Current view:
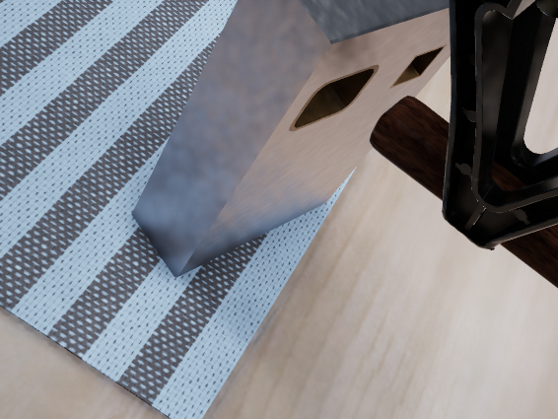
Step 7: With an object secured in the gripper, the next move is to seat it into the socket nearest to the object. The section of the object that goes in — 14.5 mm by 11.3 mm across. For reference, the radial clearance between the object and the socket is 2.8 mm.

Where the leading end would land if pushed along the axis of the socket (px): (361, 84)
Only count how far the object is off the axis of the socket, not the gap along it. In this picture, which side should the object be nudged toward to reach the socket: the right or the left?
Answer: It should be nudged toward the left.
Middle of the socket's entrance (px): (334, 98)
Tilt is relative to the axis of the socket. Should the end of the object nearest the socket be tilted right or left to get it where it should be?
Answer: right
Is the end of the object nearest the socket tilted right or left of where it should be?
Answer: left
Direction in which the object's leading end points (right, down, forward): [-0.77, -0.62, 0.13]
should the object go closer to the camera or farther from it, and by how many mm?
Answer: closer to the camera, 4.5 mm
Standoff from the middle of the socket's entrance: 10.1 mm
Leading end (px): (386, 116)
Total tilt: 15°
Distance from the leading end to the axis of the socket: 8.5 mm
